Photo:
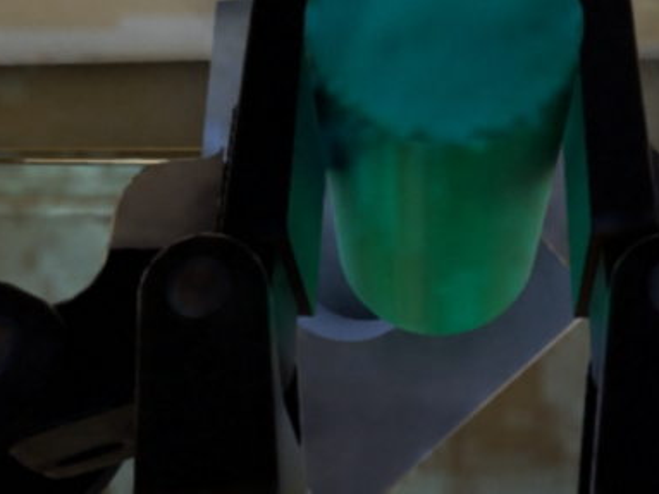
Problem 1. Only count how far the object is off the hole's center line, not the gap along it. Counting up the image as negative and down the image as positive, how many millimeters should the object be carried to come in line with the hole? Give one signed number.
+2.6 mm
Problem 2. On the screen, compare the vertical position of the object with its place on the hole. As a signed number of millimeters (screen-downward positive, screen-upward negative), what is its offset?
-2.6 mm
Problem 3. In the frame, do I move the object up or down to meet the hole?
down
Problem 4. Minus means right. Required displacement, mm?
16.6 mm
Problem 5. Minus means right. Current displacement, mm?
-16.6 mm
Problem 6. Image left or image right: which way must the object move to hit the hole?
Image left
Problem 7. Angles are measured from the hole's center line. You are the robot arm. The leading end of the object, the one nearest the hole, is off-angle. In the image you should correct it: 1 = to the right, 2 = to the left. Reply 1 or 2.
1
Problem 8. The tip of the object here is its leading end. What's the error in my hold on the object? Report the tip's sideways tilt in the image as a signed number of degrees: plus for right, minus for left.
-2°
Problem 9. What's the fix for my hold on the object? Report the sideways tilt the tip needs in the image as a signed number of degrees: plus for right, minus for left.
2°
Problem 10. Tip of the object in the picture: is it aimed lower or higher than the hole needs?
lower
